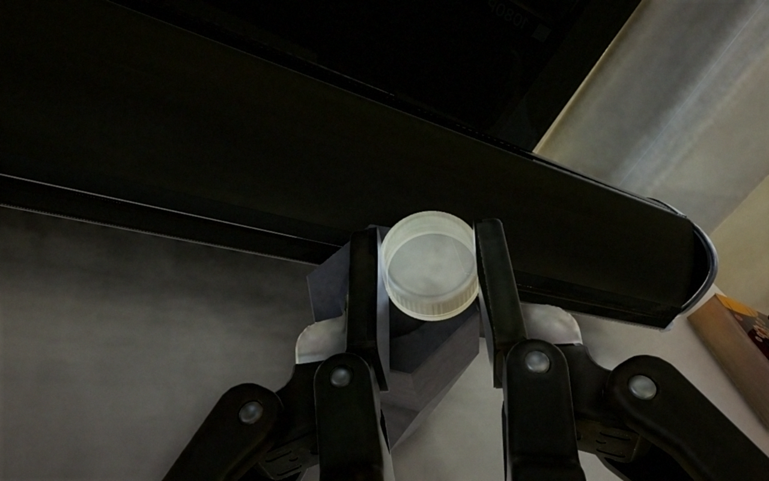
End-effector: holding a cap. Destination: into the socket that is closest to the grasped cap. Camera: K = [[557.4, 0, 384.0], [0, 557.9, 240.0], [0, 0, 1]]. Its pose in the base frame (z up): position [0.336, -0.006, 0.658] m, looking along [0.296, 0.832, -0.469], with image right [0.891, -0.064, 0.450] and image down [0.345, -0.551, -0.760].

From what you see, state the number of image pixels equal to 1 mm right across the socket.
3.5
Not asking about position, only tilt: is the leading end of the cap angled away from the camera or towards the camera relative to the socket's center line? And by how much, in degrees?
away, 9°
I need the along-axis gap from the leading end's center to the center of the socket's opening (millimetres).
5.9 mm
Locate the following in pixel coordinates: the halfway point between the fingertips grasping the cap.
(427, 247)
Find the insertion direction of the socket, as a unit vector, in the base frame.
[0.56, 0.34, -0.76]
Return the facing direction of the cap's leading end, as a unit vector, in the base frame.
[0.53, 0.49, -0.70]
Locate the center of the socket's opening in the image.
(388, 292)
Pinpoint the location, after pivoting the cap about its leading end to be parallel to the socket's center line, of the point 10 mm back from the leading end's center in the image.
(430, 253)
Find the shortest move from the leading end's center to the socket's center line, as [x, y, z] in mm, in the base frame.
[-10.5, 0.3, -7.6]
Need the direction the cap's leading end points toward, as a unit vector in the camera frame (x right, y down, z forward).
[0.13, 0.44, 0.89]
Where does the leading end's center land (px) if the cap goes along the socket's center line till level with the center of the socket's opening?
(433, 285)
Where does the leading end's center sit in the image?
(432, 274)
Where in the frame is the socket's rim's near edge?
(395, 337)
